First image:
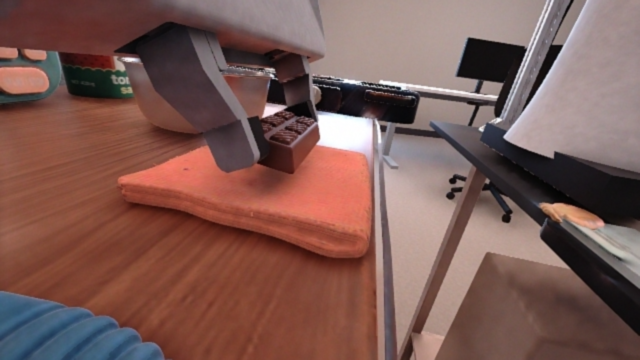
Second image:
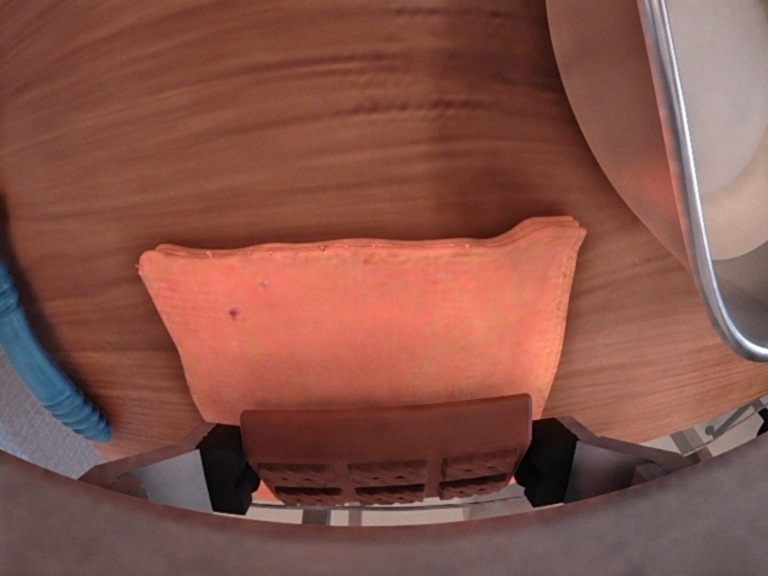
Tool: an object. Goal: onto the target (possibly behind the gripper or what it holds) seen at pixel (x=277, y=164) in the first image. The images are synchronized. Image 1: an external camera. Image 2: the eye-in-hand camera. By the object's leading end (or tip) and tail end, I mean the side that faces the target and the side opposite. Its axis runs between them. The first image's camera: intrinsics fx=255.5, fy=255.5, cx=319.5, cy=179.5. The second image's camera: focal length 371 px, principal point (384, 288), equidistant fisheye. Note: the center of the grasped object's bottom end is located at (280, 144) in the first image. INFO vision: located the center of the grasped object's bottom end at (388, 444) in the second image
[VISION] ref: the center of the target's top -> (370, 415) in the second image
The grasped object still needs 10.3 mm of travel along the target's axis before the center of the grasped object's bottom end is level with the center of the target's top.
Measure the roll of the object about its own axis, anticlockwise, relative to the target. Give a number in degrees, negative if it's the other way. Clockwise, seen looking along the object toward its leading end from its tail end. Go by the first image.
0
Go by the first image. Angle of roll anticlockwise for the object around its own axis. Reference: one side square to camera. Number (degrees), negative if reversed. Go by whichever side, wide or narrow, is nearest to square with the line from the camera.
-15
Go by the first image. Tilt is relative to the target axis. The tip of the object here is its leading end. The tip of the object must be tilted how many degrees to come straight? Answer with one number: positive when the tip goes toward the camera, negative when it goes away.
+2°
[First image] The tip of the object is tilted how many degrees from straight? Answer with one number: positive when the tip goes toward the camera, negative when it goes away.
-2°
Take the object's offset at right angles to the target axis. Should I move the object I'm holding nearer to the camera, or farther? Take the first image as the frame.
I should move it nearer.
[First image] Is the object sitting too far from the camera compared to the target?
Yes
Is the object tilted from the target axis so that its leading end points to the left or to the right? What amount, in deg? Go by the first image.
7° left
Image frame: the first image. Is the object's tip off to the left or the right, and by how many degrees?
The left, 7°
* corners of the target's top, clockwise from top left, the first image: (110, 181), (235, 130), (371, 154), (370, 237)
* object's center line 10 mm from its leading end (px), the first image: (283, 127)
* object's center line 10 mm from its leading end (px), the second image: (389, 479)
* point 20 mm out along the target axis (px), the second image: (370, 477)
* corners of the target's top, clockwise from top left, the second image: (130, 255), (590, 224), (515, 489), (250, 501)
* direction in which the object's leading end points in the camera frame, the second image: [-0.03, -0.60, 0.80]
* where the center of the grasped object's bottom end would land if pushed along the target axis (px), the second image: (386, 414)
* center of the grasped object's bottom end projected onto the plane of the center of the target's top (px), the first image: (279, 161)
